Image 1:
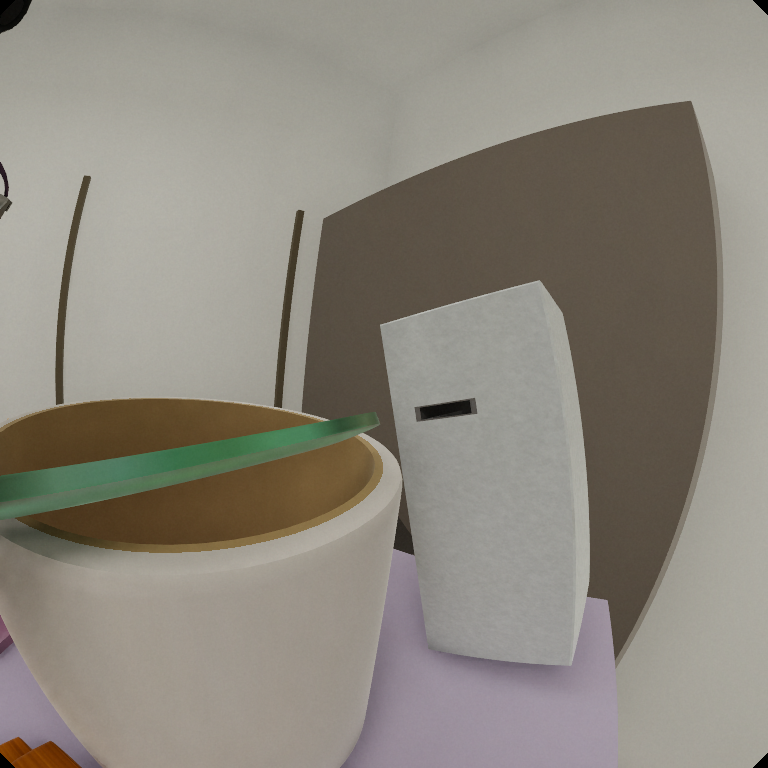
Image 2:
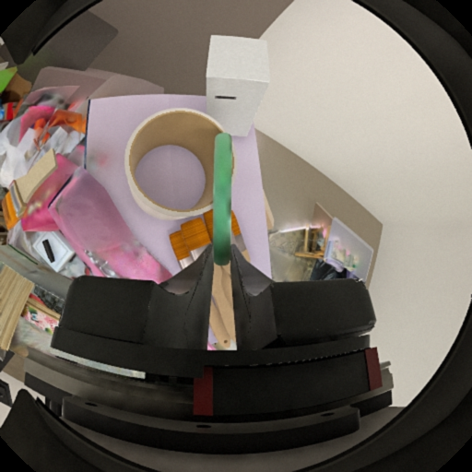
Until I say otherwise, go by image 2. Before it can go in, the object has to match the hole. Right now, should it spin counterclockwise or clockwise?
clockwise

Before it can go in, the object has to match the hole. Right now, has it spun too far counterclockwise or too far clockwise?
counterclockwise

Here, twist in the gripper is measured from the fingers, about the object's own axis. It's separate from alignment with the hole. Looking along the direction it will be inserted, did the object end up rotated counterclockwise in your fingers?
Yes

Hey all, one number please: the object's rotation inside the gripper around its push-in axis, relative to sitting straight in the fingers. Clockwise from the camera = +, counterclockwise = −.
-9°

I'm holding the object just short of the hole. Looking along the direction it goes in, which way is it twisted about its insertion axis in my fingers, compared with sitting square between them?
Counterclockwise

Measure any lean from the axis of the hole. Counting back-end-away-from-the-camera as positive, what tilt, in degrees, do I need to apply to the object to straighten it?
-2 degrees

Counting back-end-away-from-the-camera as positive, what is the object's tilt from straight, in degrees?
2 degrees
